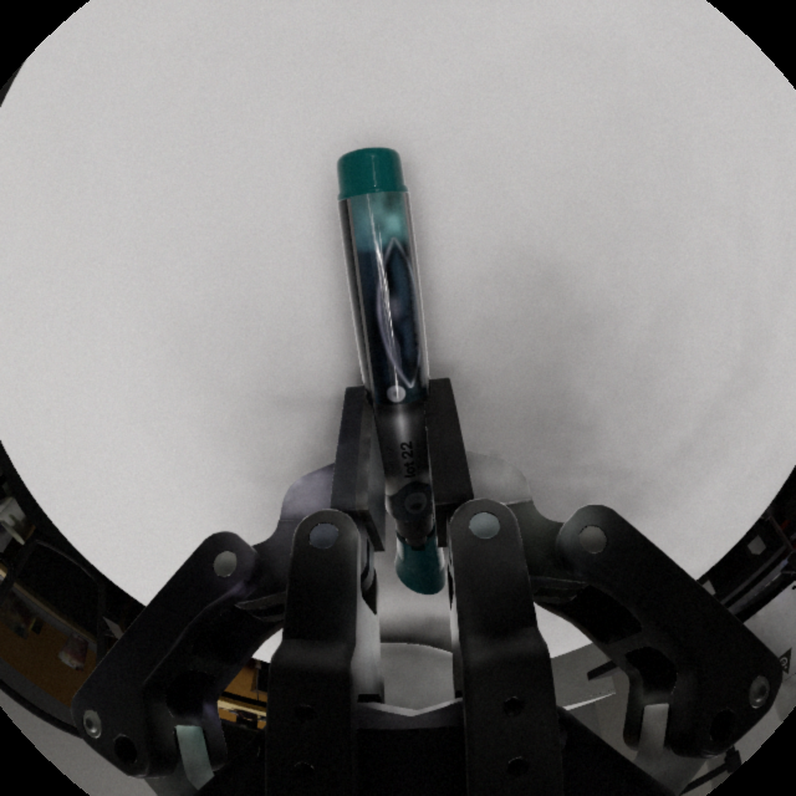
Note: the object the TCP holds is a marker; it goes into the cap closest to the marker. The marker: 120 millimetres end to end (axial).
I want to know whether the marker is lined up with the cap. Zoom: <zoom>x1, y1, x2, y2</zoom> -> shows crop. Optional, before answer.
<zoom>330, 470, 490, 630</zoom>
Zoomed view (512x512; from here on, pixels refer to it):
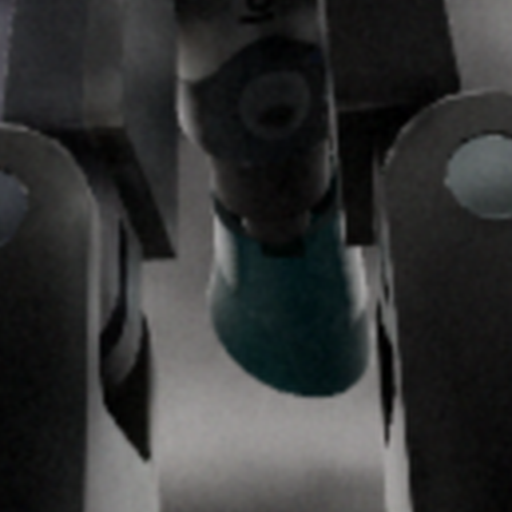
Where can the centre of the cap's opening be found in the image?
(279, 188)
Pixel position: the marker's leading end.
(287, 250)
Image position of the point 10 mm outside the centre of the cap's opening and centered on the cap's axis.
(271, 135)
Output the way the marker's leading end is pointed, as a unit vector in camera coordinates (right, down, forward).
[0.11, 0.88, 0.46]
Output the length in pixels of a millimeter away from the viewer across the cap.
6.5
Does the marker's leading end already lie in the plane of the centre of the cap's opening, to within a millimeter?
yes
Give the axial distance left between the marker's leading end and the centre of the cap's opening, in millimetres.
1 mm
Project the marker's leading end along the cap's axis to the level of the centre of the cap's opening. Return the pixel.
(288, 253)
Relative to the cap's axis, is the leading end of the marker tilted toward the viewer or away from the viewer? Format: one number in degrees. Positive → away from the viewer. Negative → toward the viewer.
-3
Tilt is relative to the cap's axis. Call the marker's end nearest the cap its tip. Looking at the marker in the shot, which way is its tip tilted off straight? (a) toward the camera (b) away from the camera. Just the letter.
a
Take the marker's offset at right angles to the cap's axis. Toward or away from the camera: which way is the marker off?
Toward the camera
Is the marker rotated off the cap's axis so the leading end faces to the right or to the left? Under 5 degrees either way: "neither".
neither
